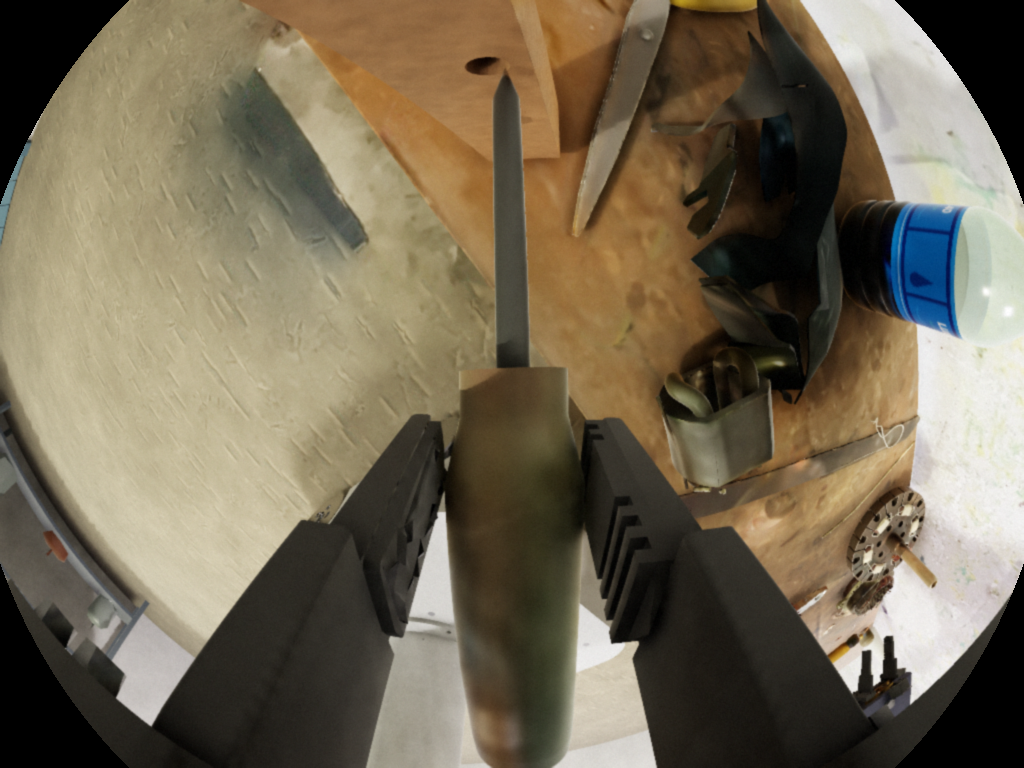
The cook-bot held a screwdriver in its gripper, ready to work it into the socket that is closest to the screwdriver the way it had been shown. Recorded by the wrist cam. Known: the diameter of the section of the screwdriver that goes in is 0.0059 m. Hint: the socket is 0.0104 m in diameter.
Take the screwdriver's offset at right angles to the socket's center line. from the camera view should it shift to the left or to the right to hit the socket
to the left

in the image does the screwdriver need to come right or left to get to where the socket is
left

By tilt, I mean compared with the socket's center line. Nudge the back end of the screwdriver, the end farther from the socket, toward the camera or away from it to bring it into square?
Away from it
